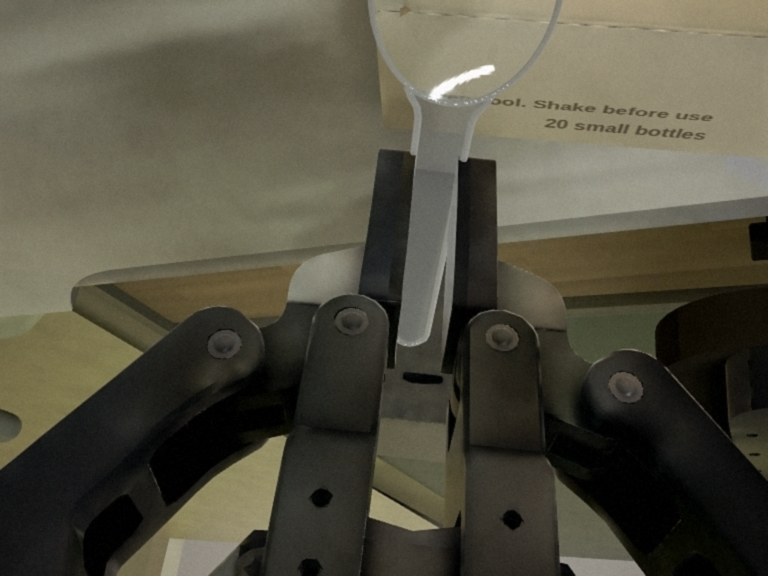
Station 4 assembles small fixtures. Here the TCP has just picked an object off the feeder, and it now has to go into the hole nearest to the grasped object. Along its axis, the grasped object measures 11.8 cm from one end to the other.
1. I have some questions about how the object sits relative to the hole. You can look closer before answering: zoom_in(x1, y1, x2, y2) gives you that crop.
zoom_in(360, 240, 550, 430)
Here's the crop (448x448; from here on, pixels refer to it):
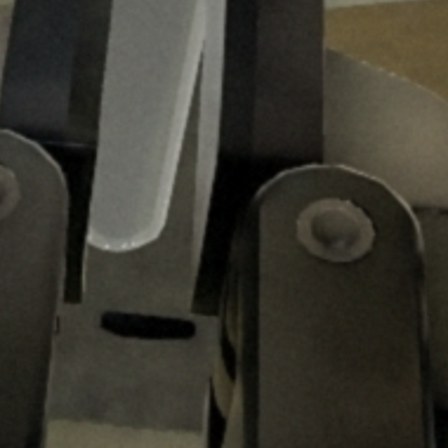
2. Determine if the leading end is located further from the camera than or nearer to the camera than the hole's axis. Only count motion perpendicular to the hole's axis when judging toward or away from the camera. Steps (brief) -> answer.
Leading end at (111, 245), hole at (147, 327)
Gap along the axis ≈ 17.5 mm
Pushed straight in, it lands at (102, 299)
Its miss has a component of 18.2 px further from the camera
Scale that way ≈ 8.07 px/mm
Offset = 18.2 / 8.07 = 2.3 mm
=> Further
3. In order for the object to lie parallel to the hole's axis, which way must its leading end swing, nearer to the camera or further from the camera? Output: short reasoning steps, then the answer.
If it were straight, the object would be seen about 22° from end-on
It's seen about 33° from end-on
Its back end leans 33 - 22 = 11° further from the camera, so its leading end points nearer to the camera
=> Further
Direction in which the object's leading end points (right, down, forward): [-0.07, 0.59, 0.80]
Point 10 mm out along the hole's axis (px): (154, 298)
